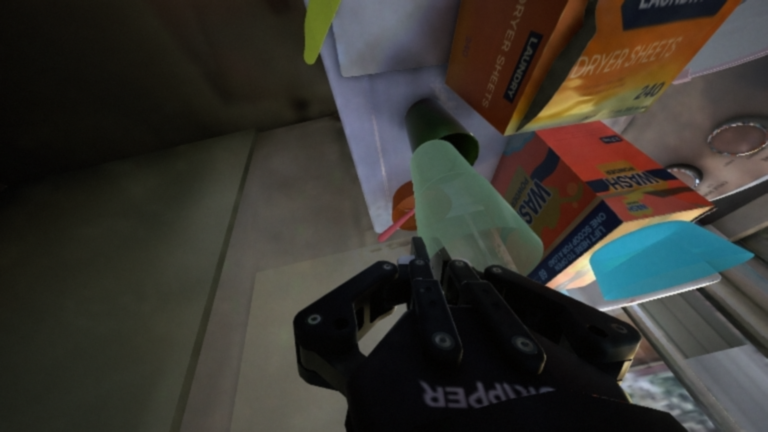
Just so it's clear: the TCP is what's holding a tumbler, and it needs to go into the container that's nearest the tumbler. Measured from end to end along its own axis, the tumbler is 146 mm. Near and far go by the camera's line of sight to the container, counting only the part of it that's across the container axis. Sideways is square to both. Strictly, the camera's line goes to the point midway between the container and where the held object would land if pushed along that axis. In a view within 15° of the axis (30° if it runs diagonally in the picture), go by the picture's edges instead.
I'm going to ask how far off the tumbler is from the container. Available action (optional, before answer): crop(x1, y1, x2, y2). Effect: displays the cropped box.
crop(300, 80, 560, 340)
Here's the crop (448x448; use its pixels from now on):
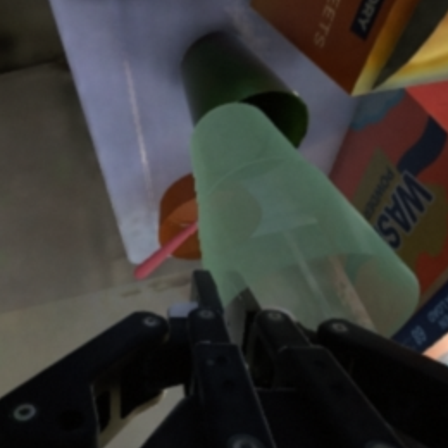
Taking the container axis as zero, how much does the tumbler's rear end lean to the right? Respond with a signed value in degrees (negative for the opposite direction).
0
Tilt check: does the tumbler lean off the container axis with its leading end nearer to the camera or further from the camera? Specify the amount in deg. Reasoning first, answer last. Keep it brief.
Leading end at (229, 139)
50 mm back along its center line: (248, 183)
If it were straight, that would be at (255, 193)
The difference has a component of 11.1 px nearer to the camera
At about 1.06 px/mm, that's 11.1 / 1.06 = 10.5 mm
Its rear end leans asin(10.5 / 50) = 12° that way, so its leading end points further from the camera
Answer: 12 degrees further
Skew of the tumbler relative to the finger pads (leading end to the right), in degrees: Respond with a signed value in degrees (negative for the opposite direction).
-5
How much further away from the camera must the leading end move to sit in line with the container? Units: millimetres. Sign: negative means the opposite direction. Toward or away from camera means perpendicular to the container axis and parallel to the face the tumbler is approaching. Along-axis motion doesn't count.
19.7
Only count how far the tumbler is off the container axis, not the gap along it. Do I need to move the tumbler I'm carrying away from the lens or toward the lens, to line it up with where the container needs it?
I need to move it away from the lens.
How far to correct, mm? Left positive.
-14.6 mm
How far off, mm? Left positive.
14.6 mm
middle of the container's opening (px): (254, 139)
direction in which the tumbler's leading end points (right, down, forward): [-0.07, -0.67, 0.74]
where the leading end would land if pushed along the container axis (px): (225, 132)
